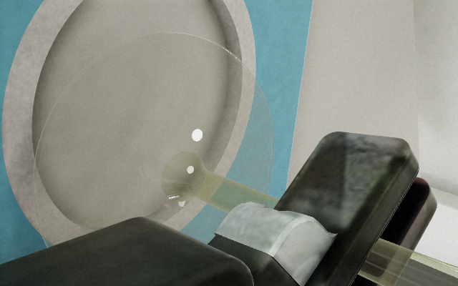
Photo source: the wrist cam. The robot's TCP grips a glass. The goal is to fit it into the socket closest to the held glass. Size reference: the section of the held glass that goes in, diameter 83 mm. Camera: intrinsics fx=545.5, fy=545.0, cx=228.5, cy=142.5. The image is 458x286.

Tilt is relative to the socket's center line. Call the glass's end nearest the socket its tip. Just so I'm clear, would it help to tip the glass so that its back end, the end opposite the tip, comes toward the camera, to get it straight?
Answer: No
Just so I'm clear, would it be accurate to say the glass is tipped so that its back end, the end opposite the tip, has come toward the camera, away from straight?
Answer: Yes
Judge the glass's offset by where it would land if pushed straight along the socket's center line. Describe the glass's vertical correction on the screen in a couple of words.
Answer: Move it up
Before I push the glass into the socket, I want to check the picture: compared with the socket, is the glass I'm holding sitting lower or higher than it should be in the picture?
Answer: lower
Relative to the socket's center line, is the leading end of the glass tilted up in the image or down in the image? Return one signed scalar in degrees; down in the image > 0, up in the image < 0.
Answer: +1
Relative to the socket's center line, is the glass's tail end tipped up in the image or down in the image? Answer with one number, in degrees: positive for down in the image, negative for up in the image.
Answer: -1
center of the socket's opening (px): (156,107)
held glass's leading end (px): (168,170)
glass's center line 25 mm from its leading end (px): (217,190)
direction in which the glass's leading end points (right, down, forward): [-0.61, -0.18, 0.77]
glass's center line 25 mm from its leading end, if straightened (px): (230,197)
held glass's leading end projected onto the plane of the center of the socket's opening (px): (142,158)
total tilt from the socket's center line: 15 deg
